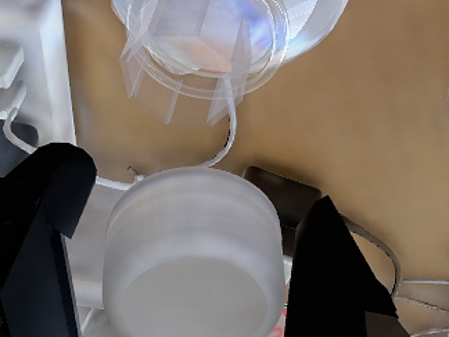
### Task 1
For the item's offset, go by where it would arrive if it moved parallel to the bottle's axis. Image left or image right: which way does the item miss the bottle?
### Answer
Image right
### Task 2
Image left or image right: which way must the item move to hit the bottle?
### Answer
Image left
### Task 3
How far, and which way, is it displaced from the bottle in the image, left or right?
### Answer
9.6 mm right
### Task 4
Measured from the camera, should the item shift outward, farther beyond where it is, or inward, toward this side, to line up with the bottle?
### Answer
Inward
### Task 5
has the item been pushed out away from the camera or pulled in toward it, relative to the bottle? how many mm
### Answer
pushed out away from the camera, 5.9 mm
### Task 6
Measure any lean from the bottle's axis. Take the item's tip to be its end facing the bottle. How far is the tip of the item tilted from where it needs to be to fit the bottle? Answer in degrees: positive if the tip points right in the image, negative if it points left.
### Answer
-9°
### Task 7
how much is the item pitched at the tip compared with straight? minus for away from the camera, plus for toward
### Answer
-10°
